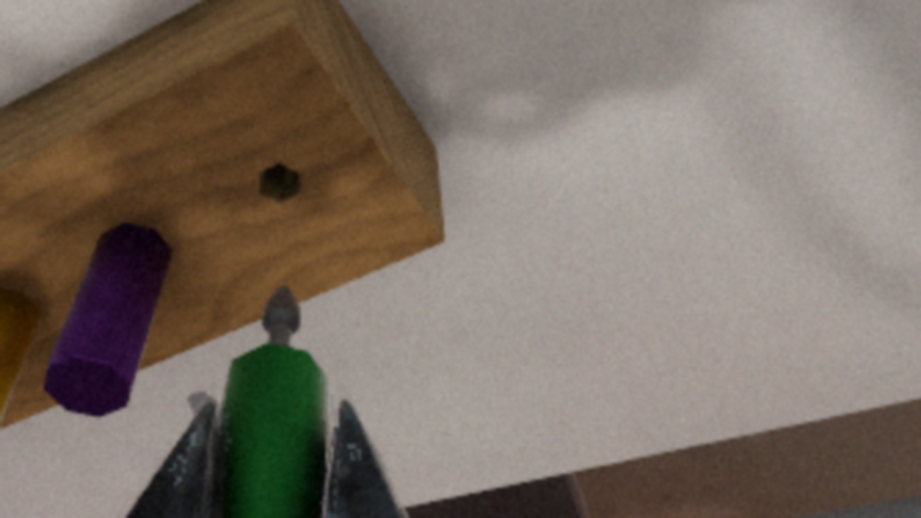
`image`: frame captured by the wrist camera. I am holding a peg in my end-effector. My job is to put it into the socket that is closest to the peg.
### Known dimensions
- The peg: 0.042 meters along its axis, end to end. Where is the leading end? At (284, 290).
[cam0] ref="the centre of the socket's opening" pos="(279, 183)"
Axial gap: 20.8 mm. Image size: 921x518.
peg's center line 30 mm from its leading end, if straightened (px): (260, 504)

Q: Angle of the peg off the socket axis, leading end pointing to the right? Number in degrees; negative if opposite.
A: -0.7
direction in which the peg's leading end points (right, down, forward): [-0.02, -0.42, 0.91]
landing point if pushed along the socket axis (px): (295, 187)

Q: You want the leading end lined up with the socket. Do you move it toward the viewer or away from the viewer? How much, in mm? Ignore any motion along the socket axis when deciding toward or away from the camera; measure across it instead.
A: toward, 0.3 mm

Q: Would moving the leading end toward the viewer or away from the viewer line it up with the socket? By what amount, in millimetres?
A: toward, 0.3 mm
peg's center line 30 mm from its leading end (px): (267, 484)
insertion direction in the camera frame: [0.01, -0.51, 0.86]
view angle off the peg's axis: 39.1°
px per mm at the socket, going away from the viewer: 5.4

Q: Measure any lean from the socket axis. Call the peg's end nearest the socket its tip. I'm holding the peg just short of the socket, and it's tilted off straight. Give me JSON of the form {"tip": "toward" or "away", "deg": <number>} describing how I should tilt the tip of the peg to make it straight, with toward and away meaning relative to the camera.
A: {"tip": "toward", "deg": 5.7}
